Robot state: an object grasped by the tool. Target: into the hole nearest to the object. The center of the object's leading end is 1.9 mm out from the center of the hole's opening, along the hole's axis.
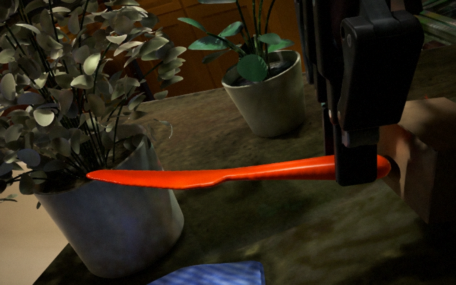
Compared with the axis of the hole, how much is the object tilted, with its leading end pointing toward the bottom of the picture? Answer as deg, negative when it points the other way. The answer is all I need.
4
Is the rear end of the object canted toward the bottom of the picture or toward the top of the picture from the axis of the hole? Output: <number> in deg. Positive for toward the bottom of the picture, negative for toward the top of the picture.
-4
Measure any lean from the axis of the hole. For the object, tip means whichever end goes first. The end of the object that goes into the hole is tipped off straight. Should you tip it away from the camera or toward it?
away
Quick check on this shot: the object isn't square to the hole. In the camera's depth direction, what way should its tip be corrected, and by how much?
Away from the camera, 4°
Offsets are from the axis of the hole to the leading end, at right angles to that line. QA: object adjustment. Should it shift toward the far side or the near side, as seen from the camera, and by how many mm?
Far side, 2.9 mm
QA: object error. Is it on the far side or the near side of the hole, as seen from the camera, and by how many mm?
Near side, 2.9 mm
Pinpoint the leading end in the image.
(389, 165)
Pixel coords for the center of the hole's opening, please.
(391, 168)
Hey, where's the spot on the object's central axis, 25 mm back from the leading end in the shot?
(347, 167)
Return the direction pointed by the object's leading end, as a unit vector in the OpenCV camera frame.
[1.00, -0.05, 0.08]
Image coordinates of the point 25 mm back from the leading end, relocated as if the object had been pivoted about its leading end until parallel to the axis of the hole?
(348, 170)
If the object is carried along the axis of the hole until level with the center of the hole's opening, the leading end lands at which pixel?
(392, 164)
